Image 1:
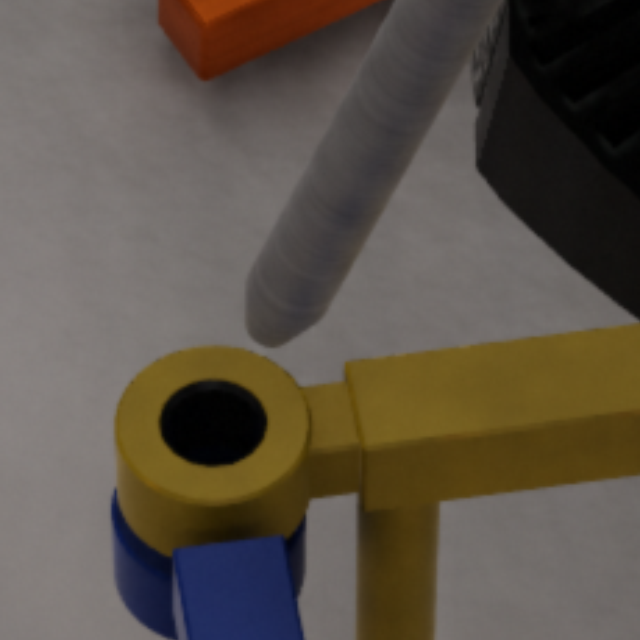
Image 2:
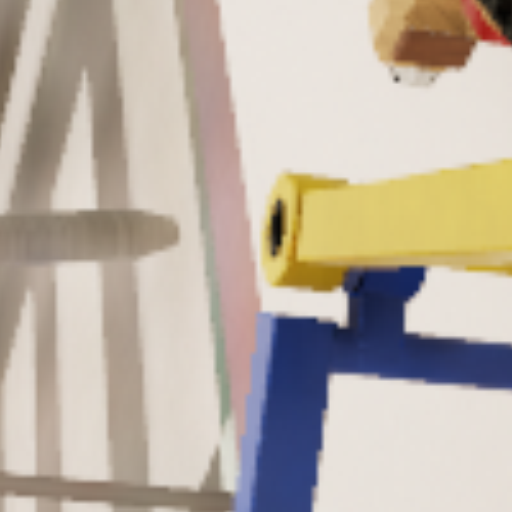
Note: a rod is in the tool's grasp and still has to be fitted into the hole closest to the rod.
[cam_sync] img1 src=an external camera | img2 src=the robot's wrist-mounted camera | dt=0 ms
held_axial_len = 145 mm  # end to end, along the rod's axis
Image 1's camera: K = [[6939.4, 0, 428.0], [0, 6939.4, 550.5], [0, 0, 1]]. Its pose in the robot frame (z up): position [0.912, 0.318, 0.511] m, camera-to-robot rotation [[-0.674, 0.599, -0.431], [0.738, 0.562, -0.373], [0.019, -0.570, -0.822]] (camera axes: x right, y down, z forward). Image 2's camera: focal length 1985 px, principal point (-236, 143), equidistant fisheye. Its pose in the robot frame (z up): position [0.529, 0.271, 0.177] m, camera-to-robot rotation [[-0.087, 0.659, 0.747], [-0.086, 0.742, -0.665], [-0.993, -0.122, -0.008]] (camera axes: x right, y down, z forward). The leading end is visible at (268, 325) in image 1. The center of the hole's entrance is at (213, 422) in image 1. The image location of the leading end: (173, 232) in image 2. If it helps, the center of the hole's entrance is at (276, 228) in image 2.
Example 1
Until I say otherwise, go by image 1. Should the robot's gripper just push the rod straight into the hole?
Not yet. Tilt the rod's rear end 15° left and 7° away from the camera, pivoting on its leading end. Shift the rod 3.9 mm left and 1.5 mm away from the camera. Then slide it straight in.
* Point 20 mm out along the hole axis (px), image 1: (211, 251)
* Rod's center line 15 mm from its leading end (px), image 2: (56, 237)
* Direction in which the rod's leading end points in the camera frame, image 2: [0.97, -0.02, 0.26]
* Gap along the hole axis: 13.5 mm
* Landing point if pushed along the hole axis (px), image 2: (283, 245)
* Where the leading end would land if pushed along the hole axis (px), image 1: (268, 439)
